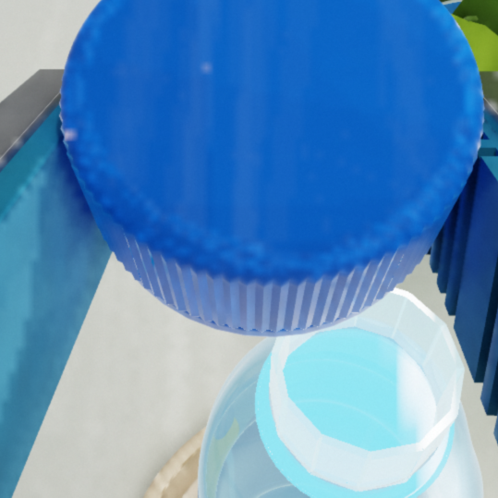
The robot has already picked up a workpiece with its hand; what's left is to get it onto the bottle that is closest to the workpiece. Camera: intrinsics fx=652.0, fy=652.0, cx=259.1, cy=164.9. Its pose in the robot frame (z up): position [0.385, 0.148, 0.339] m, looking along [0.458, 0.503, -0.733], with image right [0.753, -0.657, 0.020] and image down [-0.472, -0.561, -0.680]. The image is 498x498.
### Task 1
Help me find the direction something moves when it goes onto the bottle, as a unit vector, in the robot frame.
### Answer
[0.00, 0.00, -1.00]
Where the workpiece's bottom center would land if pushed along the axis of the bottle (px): x=259, y=372
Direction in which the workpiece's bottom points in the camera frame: [-0.01, 0.49, 0.87]
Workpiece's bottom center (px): x=267, y=173
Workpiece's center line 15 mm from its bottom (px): x=271, y=102
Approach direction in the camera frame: [-0.02, 0.68, 0.73]
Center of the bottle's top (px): x=367, y=359
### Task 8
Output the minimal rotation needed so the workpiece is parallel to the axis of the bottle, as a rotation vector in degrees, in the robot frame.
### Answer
[-10, 9, 0]
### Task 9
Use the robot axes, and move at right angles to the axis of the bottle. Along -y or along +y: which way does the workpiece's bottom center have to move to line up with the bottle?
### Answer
-y
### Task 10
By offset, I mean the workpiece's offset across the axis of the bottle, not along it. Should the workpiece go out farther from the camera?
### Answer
Yes
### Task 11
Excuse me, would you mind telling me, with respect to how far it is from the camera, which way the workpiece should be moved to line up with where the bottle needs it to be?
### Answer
Farther from the camera
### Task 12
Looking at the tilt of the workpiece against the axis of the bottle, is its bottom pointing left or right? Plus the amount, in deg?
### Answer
2° left
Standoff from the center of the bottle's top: 54.7 mm
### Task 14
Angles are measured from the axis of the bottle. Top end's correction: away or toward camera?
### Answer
away
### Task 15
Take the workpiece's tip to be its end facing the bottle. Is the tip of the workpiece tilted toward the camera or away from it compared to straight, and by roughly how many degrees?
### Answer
Away from the camera, 13°
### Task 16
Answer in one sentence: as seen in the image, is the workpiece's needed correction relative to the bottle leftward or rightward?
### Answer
Its needed correction is rightward.
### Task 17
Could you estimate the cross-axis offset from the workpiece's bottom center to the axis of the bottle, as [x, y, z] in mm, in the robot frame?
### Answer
[17.0, -11.2, 0.0]
